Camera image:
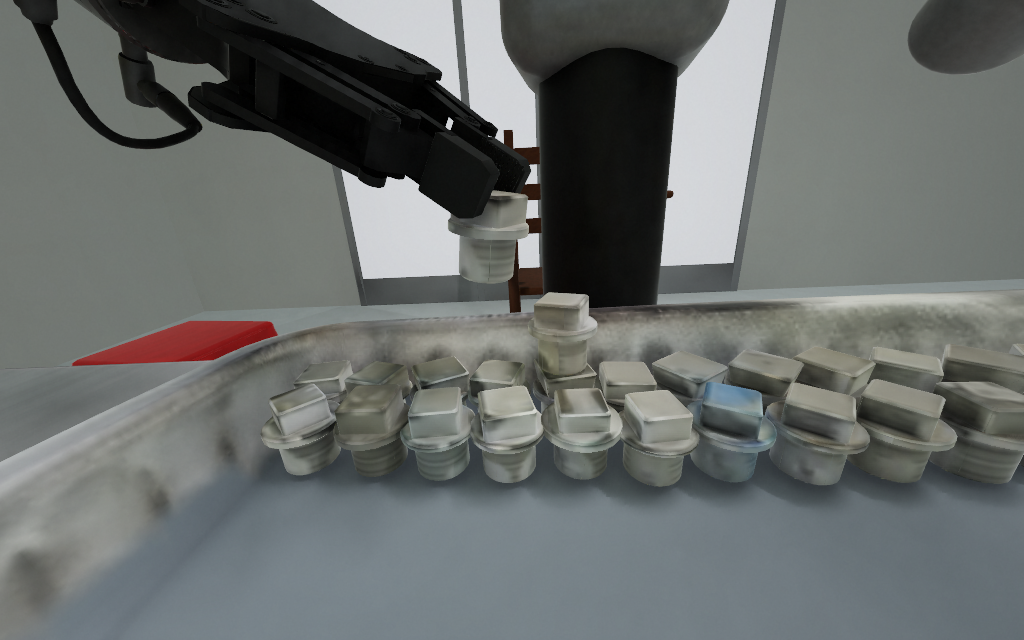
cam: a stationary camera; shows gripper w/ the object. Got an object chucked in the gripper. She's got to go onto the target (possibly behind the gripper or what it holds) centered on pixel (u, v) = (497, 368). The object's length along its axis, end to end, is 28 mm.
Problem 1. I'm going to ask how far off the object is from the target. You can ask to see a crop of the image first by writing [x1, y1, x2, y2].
[320, 150, 600, 430]
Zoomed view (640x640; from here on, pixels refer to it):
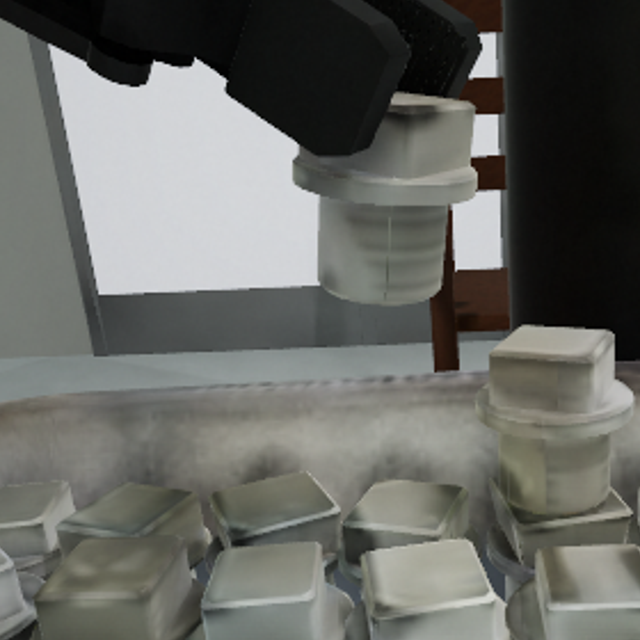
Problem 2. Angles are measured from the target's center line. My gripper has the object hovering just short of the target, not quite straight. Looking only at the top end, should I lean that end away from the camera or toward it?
Away from the camera.
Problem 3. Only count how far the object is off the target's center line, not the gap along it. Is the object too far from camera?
No
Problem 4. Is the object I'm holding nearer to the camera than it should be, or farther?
It's nearer than it should be.
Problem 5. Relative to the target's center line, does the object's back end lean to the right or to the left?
right
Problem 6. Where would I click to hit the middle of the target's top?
(406, 500)
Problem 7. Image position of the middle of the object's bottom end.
(379, 286)
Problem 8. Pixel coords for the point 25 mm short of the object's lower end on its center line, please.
(388, 122)
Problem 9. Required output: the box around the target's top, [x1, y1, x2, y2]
[339, 474, 468, 530]
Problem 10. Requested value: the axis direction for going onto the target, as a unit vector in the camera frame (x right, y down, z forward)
[0.05, 0.94, 0.34]
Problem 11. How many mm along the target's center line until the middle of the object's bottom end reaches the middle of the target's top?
40.4 mm
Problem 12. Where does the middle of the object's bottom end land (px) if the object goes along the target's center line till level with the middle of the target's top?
(397, 512)
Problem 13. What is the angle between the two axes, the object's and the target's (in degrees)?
9°
